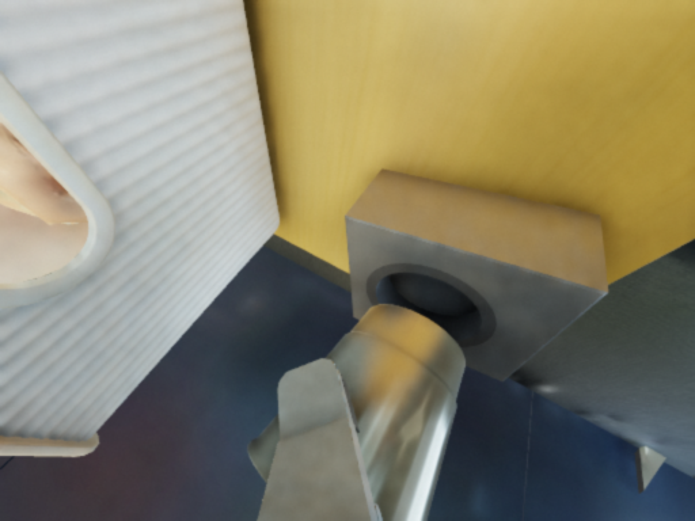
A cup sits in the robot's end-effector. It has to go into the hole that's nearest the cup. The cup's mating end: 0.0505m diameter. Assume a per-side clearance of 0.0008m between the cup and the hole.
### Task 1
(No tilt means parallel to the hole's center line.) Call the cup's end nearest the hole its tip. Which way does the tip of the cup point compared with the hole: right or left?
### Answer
Right
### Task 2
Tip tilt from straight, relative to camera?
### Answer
2° toward the camera.
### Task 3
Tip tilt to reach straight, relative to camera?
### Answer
2° away from the camera.
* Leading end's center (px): [413, 336]
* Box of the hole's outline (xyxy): [375, 272, 481, 340]
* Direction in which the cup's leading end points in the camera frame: [0.56, -0.67, 0.49]
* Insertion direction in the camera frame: [0.46, -0.69, 0.56]
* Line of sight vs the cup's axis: 66 degrees
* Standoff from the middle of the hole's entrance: 16.2 mm
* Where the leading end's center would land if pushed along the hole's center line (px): [424, 309]
